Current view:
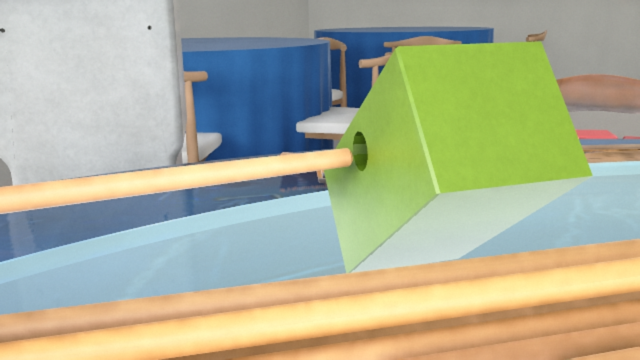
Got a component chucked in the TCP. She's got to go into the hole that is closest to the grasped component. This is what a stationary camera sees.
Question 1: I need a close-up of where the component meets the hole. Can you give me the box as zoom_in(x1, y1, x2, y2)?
zoom_in(240, 70, 400, 230)
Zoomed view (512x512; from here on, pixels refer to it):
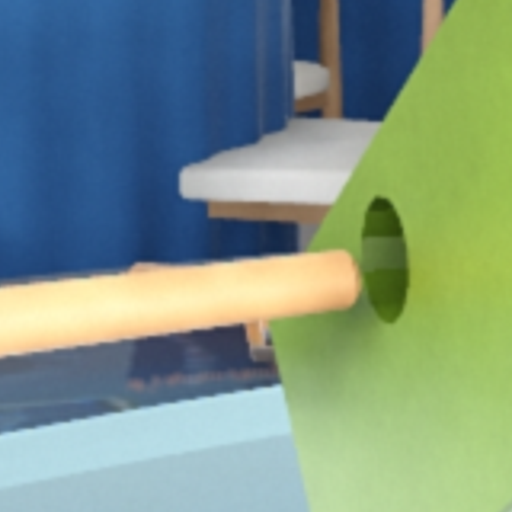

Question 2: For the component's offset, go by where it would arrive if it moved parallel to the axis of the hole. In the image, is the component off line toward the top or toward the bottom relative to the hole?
Toward the bottom

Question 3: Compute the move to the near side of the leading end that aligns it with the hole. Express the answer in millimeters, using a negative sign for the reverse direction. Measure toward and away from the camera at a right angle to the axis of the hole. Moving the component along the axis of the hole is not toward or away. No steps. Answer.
+3

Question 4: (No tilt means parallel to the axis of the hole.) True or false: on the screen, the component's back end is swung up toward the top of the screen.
False

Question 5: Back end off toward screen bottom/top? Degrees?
Toward screen bottom, 1.8°

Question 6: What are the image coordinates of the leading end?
(353, 278)

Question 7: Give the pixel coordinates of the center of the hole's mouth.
(384, 260)

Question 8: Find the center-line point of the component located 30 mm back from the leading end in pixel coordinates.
(19, 319)

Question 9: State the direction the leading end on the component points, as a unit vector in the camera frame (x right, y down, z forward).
[0.95, -0.13, 0.29]

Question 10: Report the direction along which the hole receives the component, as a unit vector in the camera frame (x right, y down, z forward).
[0.95, -0.10, 0.29]

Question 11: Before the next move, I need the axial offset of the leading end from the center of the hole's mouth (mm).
2 mm

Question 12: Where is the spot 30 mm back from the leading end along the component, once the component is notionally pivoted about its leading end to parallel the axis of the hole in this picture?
(18, 308)

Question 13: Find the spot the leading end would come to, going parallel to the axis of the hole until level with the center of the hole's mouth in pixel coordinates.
(373, 276)

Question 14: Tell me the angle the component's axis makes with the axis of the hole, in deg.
1.8 degrees
